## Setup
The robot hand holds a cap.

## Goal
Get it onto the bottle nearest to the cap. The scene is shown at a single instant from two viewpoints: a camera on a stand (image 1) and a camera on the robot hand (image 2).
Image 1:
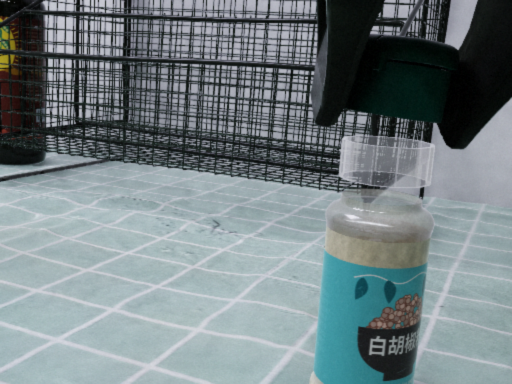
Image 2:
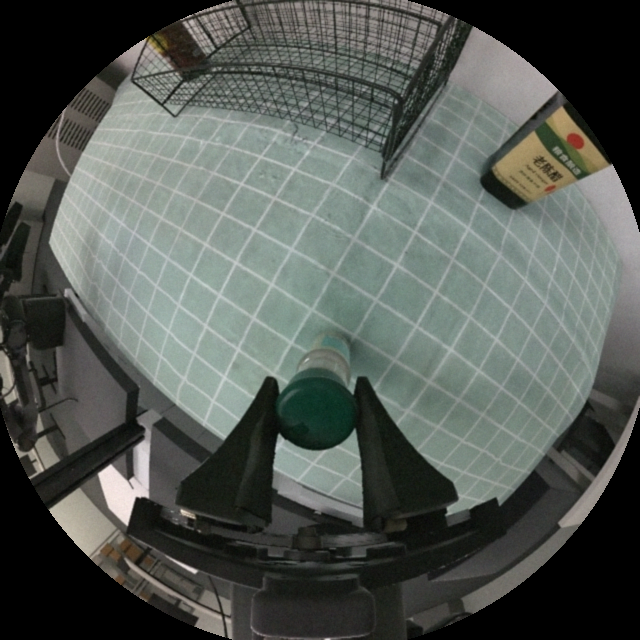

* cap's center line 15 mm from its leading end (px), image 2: (315, 411)
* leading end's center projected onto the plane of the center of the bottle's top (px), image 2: (318, 391)
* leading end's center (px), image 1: (390, 115)
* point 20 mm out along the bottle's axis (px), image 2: (313, 407)
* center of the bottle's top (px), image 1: (387, 141)
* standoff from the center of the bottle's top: 9 mm
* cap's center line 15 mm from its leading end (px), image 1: (399, 70)
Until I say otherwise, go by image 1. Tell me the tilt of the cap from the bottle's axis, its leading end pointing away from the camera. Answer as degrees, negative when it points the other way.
-2
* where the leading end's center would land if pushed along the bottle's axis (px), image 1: (387, 141)
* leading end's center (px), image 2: (316, 397)
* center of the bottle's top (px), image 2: (318, 390)
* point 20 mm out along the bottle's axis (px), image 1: (394, 81)
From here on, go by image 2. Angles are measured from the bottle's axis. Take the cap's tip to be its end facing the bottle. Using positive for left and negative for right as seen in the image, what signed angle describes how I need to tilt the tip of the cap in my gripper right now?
-5°
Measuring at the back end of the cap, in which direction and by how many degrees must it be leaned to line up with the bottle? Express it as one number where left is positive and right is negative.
+5°
